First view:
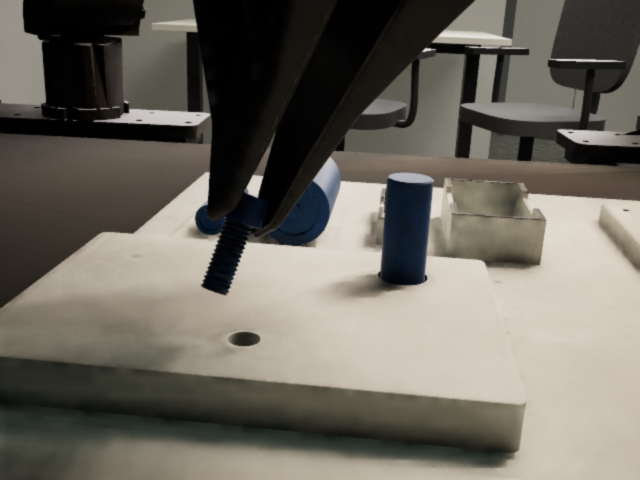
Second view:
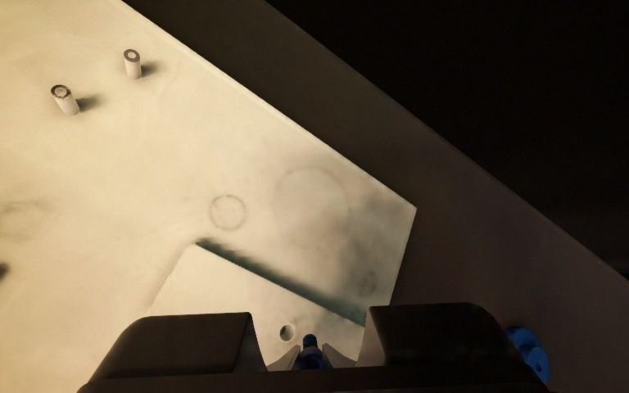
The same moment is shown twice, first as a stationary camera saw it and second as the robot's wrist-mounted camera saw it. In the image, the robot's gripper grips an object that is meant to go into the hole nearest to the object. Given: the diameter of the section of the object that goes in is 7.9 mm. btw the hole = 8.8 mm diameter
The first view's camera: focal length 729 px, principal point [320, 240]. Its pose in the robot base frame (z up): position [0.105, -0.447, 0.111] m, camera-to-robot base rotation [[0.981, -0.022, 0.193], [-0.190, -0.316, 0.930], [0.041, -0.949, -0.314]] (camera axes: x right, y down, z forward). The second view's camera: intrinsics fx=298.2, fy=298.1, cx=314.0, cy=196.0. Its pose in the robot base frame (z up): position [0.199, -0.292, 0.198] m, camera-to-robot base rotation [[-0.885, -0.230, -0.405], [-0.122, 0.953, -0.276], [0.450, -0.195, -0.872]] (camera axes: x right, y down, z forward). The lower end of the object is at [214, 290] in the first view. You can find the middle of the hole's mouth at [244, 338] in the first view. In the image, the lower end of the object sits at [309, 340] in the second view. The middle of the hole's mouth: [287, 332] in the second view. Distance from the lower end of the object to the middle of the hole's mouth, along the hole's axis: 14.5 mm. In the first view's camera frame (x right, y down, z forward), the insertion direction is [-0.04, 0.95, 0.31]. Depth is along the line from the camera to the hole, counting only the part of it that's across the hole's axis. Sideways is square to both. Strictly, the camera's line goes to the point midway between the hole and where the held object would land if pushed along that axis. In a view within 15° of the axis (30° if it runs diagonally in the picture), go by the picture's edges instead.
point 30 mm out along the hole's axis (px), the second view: [308, 344]

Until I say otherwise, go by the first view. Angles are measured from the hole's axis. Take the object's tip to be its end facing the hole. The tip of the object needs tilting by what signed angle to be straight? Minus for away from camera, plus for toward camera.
-16°

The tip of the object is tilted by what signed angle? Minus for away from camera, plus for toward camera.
+16°
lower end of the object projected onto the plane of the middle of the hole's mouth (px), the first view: [214, 338]
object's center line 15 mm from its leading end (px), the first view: [233, 238]
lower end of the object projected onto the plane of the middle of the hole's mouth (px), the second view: [299, 335]
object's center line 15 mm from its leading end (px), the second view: [310, 353]
